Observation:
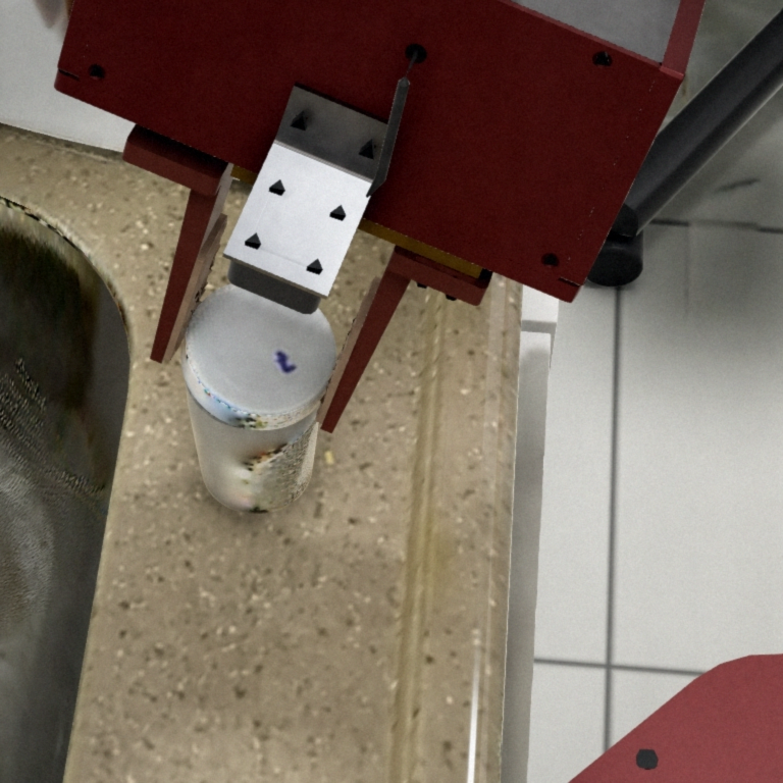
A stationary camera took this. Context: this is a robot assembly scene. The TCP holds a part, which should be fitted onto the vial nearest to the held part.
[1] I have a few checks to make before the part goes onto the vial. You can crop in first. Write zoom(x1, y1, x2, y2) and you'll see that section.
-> zoom(140, 250, 380, 490)
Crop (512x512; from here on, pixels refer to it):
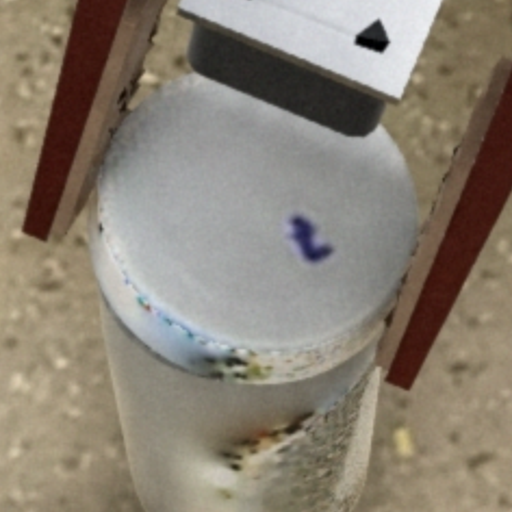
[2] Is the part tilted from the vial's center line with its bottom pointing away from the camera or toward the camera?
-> away
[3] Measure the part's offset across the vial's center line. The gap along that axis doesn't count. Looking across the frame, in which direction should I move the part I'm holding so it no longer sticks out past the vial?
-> To the left.
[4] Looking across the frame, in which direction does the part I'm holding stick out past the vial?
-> To the right.
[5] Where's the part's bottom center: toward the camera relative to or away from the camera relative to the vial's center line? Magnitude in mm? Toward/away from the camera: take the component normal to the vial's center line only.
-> 1 mm toward
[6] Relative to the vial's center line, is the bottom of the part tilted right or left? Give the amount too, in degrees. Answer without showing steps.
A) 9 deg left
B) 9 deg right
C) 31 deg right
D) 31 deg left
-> A
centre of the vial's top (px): (242, 257)
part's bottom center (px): (248, 238)
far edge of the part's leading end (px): (246, 95)
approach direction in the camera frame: [-0.03, 0.56, 0.83]
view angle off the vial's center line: 35 deg
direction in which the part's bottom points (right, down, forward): [-0.20, 0.43, 0.88]
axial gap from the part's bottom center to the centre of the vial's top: 5 mm
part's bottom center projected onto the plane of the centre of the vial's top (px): (249, 262)
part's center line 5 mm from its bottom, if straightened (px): (247, 217)
